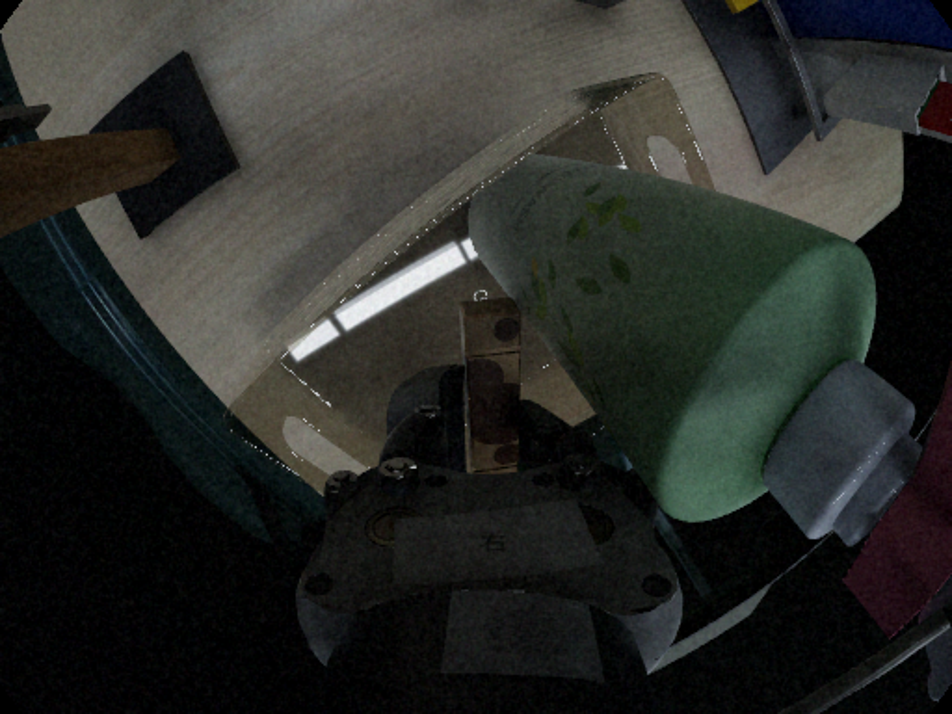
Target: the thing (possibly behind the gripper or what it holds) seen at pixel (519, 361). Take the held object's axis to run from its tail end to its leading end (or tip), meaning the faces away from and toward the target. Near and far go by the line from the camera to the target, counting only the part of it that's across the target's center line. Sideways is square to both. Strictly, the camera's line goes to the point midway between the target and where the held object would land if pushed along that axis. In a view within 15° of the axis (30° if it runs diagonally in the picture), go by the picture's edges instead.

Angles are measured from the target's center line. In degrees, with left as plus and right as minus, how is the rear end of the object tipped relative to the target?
+3°
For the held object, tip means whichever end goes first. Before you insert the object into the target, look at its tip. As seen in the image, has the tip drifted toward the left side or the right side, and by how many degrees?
The right side, 3 degrees
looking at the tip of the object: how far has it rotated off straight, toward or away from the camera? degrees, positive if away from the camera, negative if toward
+2°
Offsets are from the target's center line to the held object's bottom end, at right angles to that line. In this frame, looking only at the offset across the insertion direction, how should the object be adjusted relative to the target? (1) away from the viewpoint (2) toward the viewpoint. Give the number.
2
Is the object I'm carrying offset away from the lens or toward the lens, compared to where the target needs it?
It's offset away from the lens.
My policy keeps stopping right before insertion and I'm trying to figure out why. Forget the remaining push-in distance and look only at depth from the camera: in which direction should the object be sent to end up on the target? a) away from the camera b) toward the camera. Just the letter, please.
b
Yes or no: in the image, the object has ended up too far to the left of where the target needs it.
Yes
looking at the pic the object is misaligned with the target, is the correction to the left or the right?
to the right
